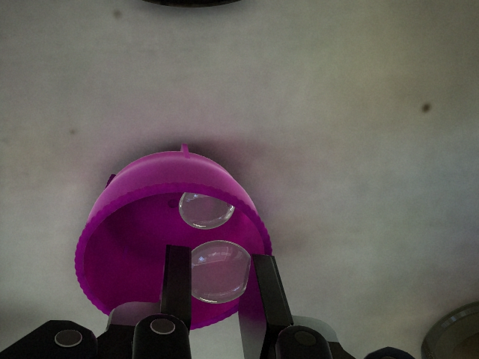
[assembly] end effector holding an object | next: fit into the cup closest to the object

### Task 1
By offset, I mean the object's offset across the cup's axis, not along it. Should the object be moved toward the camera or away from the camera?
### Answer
toward the camera

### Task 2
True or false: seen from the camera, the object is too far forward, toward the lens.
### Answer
False

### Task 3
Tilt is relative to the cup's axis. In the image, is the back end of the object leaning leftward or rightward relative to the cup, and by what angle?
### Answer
Leftward, 2°

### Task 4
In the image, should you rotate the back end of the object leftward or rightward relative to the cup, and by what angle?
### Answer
Rightward, 2°

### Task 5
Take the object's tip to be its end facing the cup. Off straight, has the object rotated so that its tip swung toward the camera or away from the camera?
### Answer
Away from the camera
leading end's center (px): (217, 267)
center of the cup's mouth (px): (176, 266)
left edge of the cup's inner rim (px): (84, 277)
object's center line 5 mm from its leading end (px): (218, 276)
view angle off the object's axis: 32°
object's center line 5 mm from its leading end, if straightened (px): (219, 279)
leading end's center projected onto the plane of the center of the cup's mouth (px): (217, 263)
